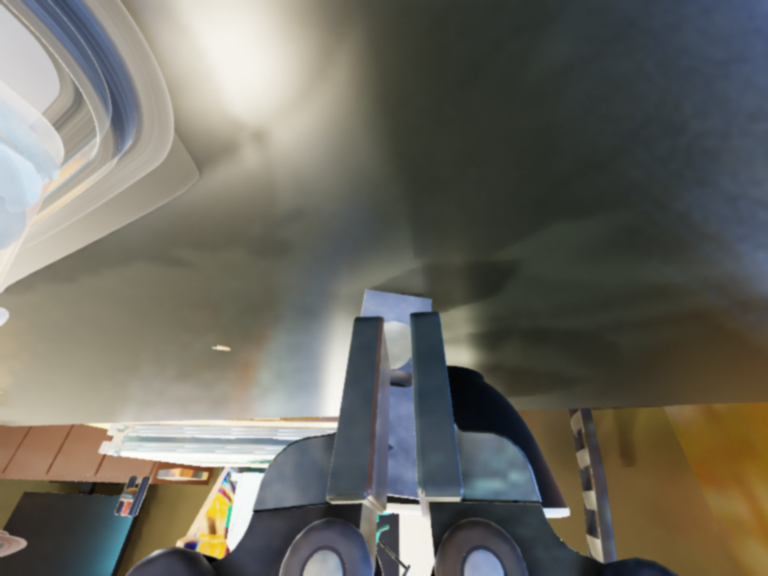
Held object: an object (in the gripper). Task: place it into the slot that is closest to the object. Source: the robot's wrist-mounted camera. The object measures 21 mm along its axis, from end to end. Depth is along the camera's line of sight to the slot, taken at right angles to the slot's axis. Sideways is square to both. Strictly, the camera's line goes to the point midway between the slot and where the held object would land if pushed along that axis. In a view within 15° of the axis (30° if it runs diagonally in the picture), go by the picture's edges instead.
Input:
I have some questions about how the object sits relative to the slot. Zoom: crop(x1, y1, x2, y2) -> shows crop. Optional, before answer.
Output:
crop(300, 290, 410, 400)
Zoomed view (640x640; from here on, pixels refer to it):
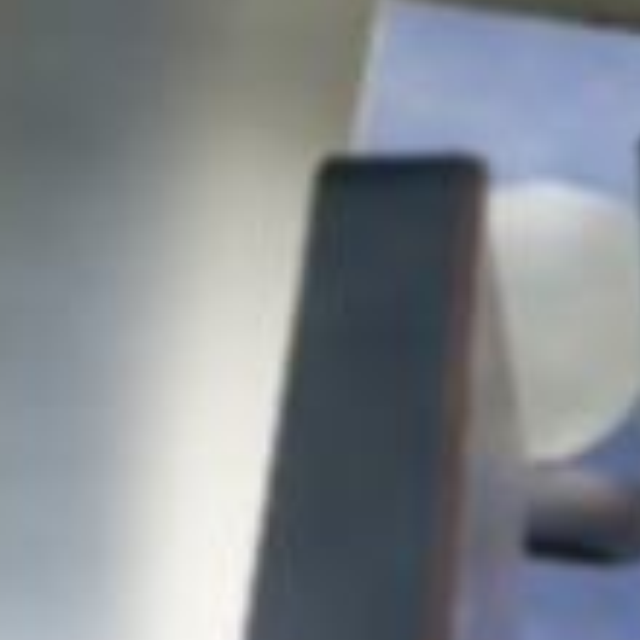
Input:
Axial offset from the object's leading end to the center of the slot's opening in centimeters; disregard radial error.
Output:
0.77 cm
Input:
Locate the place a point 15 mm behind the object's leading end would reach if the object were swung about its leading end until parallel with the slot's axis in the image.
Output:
(563, 333)
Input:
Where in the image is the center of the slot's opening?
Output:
(535, 508)
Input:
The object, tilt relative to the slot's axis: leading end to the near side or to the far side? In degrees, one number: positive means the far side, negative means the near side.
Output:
-9
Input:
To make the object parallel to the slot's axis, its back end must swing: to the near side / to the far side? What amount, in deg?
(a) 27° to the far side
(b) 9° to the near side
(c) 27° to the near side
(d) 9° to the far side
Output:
b
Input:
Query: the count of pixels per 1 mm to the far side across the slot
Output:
19.0
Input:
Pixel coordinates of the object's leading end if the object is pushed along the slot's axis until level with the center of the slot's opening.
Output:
(505, 504)
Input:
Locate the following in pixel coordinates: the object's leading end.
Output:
(522, 454)
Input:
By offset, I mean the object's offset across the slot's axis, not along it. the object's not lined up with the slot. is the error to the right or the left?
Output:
to the left
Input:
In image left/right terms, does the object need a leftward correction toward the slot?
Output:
No
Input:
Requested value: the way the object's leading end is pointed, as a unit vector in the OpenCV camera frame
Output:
[-0.04, 0.70, 0.72]
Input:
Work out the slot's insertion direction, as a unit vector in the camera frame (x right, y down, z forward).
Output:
[-0.10, 0.55, 0.83]
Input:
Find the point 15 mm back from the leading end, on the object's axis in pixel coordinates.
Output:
(542, 272)
